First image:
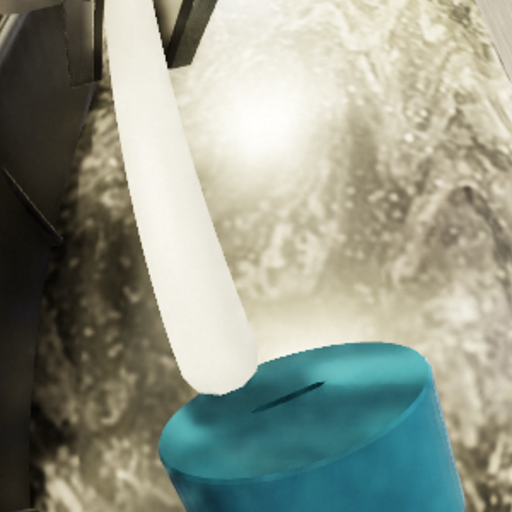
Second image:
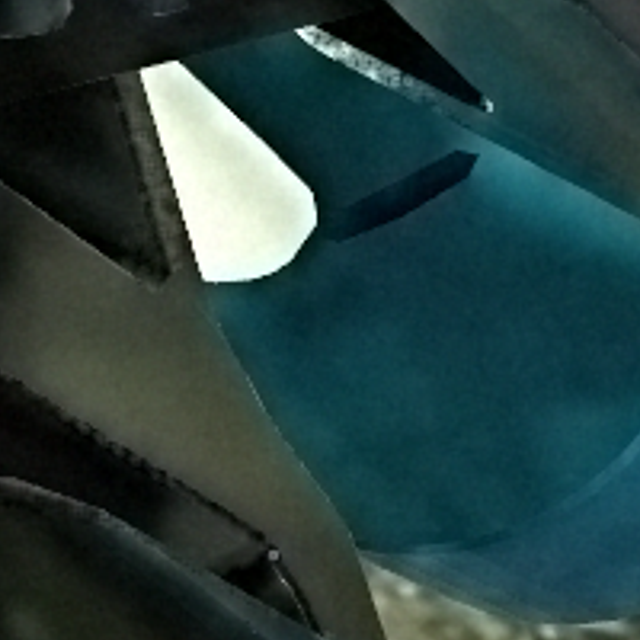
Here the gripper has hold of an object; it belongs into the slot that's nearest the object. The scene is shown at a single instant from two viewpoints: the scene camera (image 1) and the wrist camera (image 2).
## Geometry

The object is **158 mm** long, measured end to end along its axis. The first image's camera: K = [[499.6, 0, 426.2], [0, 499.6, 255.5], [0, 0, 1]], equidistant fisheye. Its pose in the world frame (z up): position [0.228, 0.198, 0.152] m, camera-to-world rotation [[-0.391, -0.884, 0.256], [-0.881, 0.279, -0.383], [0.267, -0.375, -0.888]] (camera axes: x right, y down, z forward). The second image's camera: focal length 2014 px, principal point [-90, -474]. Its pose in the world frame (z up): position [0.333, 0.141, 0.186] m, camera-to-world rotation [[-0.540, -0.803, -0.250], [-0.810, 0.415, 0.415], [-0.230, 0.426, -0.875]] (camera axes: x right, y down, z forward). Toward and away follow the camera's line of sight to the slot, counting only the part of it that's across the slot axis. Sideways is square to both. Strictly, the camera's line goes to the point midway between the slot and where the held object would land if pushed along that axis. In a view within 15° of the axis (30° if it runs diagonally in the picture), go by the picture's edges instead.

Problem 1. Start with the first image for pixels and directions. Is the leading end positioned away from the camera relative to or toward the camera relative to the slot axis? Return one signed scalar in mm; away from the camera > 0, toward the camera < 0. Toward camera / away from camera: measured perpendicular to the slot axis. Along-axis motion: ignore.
-4
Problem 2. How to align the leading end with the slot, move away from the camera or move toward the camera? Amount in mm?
Away, 4 mm
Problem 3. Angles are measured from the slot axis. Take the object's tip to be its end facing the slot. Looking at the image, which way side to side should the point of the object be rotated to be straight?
Left
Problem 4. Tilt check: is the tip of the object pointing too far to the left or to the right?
right
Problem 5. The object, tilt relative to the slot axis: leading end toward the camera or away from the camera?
Toward
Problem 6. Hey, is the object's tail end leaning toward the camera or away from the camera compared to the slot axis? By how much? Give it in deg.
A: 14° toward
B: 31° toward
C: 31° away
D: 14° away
D
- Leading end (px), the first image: [232, 390]
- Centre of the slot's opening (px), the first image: [290, 397]
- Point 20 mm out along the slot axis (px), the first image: [252, 281]
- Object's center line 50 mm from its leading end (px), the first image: [138, 98]
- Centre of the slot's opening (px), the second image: [399, 199]
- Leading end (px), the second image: [272, 263]
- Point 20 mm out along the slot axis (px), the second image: [271, 107]
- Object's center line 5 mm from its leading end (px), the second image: [234, 227]
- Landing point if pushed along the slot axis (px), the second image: [309, 285]
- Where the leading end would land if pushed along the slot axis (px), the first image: [245, 423]
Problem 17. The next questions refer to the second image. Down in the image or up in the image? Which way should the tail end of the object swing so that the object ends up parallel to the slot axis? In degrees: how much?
Down, 7°
